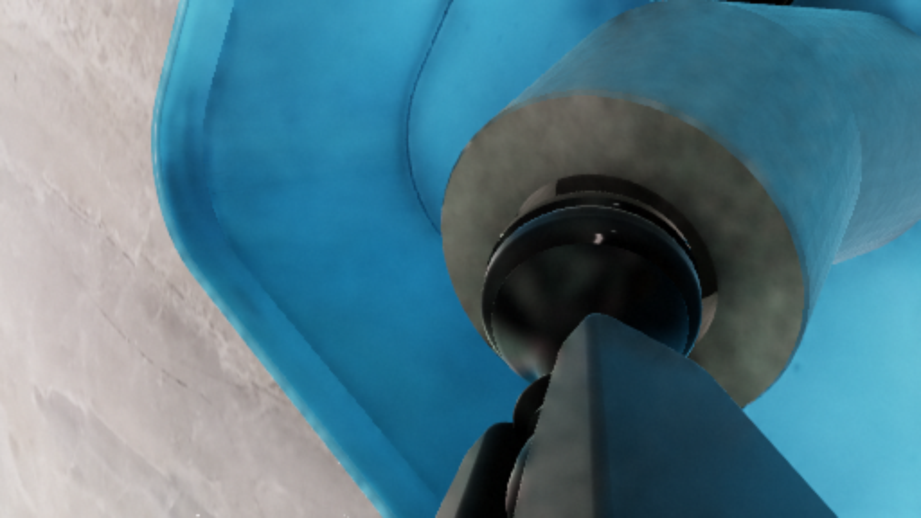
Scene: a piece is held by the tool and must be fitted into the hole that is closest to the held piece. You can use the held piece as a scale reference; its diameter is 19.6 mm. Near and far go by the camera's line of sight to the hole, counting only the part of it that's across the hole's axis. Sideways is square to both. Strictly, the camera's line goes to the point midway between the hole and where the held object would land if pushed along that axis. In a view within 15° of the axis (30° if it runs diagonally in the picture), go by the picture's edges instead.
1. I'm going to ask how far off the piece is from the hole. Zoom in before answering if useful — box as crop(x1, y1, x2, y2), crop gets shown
crop(410, 0, 870, 460)
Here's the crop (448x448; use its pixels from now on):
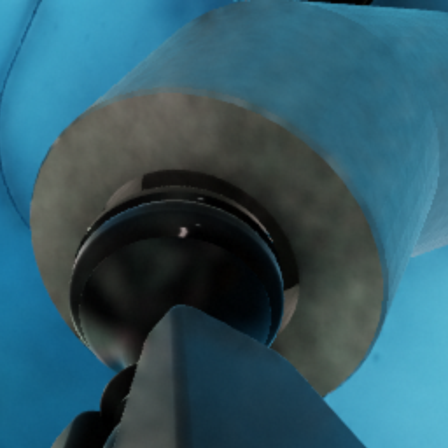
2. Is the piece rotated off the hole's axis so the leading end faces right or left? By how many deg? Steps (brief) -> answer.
Leading end at (176, 271)
10 mm back along its center line: (172, 335)
If it were straight, that would be at (135, 327)
The difference has a component of 34.6 px right
At about 11.48 px/mm, that's 34.6 / 11.48 = 3.0 mm
Its rear end leans asin(3.0 / 10) = 17° that way, so its leading end points left
Answer: left, 17°
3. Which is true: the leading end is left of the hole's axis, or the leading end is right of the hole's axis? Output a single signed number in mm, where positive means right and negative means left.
-1.0
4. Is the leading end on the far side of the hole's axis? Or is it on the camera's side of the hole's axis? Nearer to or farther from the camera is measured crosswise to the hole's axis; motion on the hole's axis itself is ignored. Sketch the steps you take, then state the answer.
Leading end at (176, 271), hole at (192, 267)
Gap along the axis ≈ 3.5 mm
Pushed straight in, it lands at (189, 253)
Its miss has a component of 9.8 px towards the camera
Scale that way ≈ 8.09 px/mm
Offset = 9.8 / 8.09 = 1.2 mm
Answer: camera's side
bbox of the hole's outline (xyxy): [95, 170, 299, 356]
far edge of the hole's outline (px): (145, 331)
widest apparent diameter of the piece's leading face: 205 px
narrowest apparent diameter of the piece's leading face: 168 px
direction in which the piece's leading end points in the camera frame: [0.14, -0.54, 0.83]
